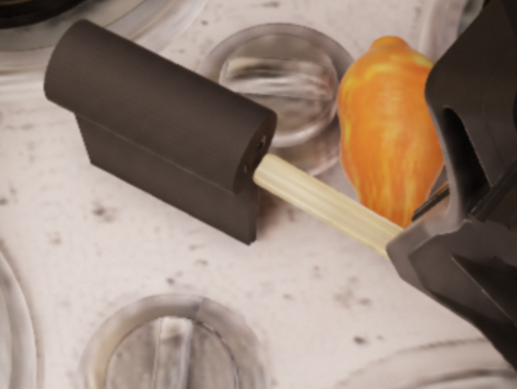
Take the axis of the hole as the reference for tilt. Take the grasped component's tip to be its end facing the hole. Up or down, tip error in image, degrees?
Up 3°

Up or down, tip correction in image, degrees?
Down 3°

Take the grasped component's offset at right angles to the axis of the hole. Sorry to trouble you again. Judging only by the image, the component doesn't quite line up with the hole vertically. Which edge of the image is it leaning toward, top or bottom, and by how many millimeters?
Bottom, 2.1 mm

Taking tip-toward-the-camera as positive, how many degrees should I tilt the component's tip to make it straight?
-6 degrees

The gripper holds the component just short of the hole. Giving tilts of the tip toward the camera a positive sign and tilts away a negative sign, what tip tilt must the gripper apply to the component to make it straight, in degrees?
-6°

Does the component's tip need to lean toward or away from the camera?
It needs to lean away from the camera.
